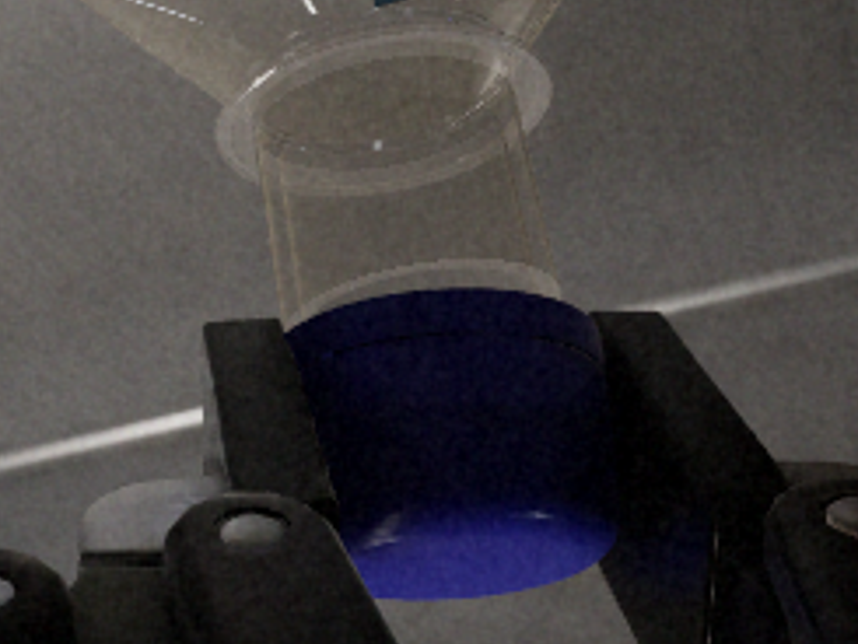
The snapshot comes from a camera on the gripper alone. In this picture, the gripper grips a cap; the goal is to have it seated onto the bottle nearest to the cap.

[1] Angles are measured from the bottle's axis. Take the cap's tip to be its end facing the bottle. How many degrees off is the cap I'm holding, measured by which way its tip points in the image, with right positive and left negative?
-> 4.3°
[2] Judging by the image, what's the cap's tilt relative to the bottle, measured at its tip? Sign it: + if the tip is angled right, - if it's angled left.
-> 4.3°
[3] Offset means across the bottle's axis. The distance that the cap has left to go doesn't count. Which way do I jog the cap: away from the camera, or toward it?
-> toward
